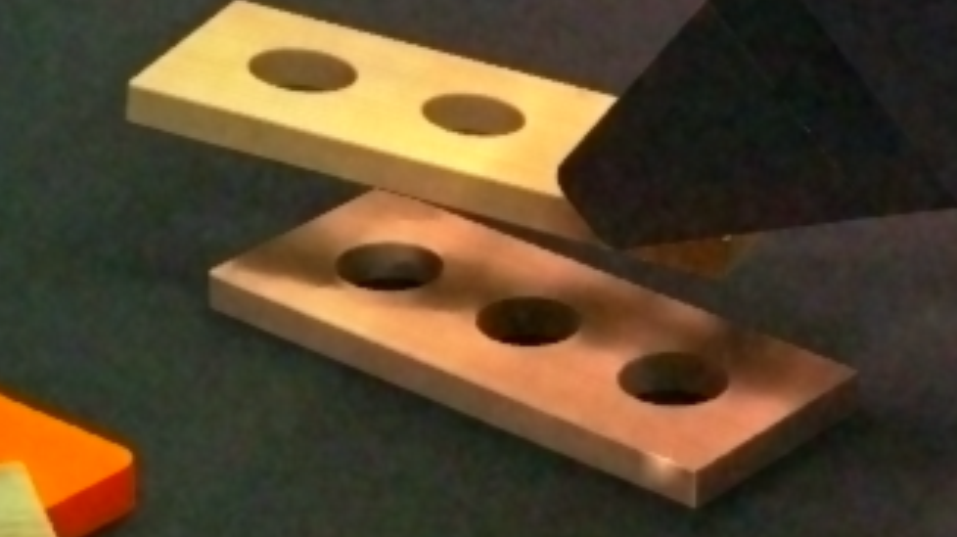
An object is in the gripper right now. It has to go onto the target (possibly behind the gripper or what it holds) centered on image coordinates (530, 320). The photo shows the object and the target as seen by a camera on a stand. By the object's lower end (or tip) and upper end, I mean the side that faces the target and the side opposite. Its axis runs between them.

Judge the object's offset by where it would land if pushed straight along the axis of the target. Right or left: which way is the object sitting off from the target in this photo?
left
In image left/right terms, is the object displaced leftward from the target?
Yes
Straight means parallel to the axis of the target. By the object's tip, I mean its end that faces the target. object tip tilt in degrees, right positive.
-6
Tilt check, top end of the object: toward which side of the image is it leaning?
Right
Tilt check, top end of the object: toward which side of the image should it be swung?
Left
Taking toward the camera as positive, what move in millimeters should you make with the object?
10.5 mm
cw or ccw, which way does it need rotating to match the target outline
cw
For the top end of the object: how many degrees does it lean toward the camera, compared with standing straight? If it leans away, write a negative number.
-2°
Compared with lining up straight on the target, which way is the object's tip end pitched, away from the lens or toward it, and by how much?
Toward the lens, 2°
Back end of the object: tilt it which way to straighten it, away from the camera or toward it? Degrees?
Toward the camera, 2°
